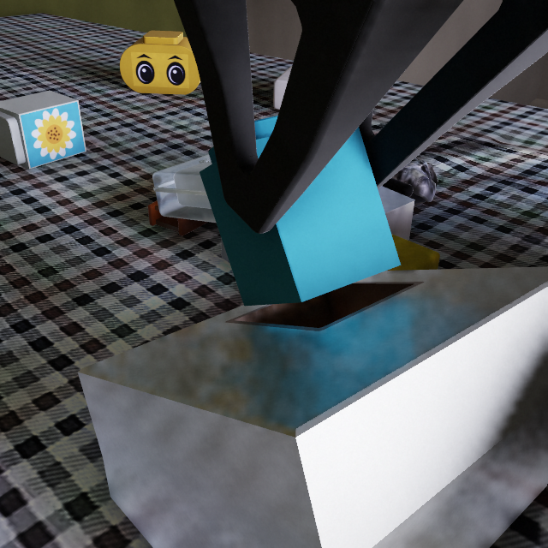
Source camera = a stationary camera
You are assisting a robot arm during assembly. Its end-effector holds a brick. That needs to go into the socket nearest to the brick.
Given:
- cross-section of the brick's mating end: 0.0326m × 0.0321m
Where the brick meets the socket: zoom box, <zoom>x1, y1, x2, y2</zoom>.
<zoom>190, 70, 510, 390</zoom>
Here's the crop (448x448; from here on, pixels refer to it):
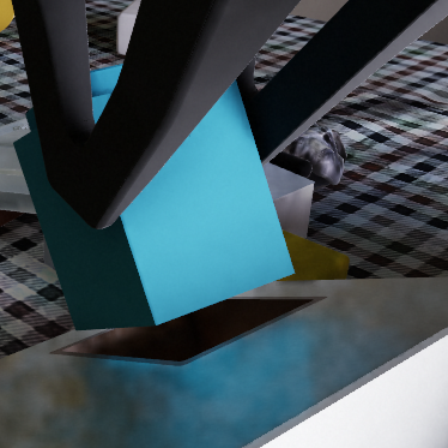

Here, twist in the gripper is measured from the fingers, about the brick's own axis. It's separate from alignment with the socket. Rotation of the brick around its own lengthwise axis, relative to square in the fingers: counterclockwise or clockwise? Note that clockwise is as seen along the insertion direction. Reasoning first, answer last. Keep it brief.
Across its leading end, its midline runs from (110, 330) to (245, 279)
Square in the fingers, that would run from (116, 330) to (239, 280)
So it's rolled about 7° clockwise
Answer: Clockwise

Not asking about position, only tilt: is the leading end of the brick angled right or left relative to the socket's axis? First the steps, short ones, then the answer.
Leading end at (181, 303)
30 mm back along its center line: (135, 150)
If it were straight, that would be at (147, 147)
The difference has a component of 12.0 px left
At about 5.4 px/mm, that's 12.0 / 5.4 = 2.2 mm
Its rear end leans asin(2.2 / 30) = 4° that way, so its leading end points right
Answer: Right

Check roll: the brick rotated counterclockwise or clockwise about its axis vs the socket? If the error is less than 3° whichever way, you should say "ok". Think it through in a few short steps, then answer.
Across its leading end, its midline runs from (110, 330) to (245, 279)
Matched to the socket, that would run from (117, 330) to (238, 280)
So it's rolled about 8° clockwise
Answer: Clockwise

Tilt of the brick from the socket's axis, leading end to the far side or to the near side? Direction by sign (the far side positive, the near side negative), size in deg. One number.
-5

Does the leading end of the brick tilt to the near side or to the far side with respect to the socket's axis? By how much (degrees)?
Near side, 5°

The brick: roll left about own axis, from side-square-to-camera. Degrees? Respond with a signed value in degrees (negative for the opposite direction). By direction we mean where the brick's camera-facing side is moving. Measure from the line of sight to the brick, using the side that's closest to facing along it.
-32
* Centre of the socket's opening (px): (185, 325)
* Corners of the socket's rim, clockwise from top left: (58, 351), (187, 299), (317, 298), (182, 361)
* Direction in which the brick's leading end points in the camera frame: [0.29, 0.95, 0.07]
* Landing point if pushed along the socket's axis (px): (186, 325)
